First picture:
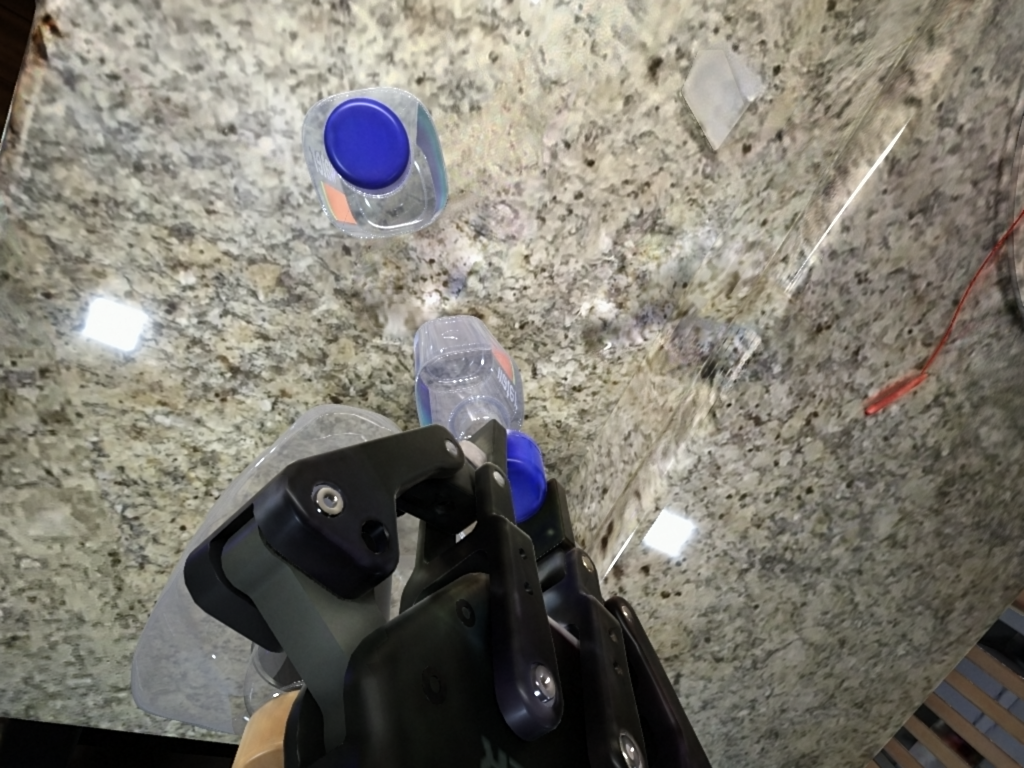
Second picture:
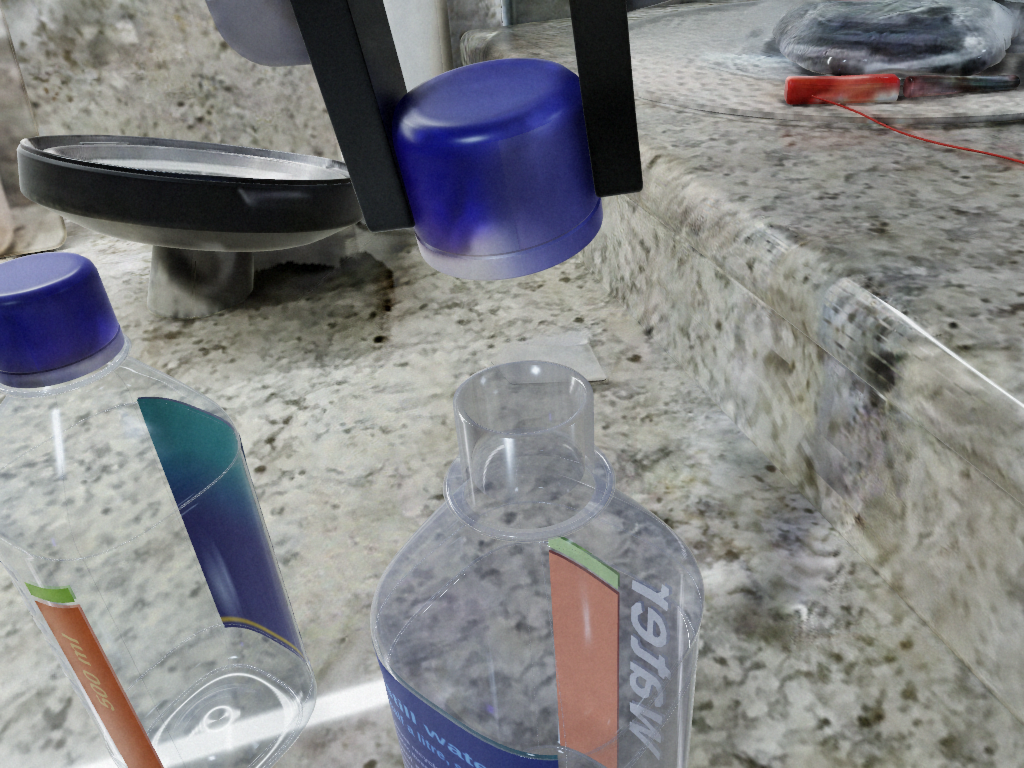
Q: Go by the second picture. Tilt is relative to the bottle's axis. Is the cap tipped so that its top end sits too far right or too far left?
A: left

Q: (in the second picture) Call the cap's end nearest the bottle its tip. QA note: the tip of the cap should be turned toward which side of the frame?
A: Left

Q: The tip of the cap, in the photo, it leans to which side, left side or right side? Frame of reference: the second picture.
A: right

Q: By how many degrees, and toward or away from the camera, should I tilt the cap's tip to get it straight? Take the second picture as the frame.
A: 8 degrees, toward the camera.

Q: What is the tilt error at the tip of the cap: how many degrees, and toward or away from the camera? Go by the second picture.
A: 8° away from the camera

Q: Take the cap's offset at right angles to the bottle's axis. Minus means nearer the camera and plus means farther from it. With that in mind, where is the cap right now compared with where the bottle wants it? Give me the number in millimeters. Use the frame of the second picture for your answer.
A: +5.8 mm
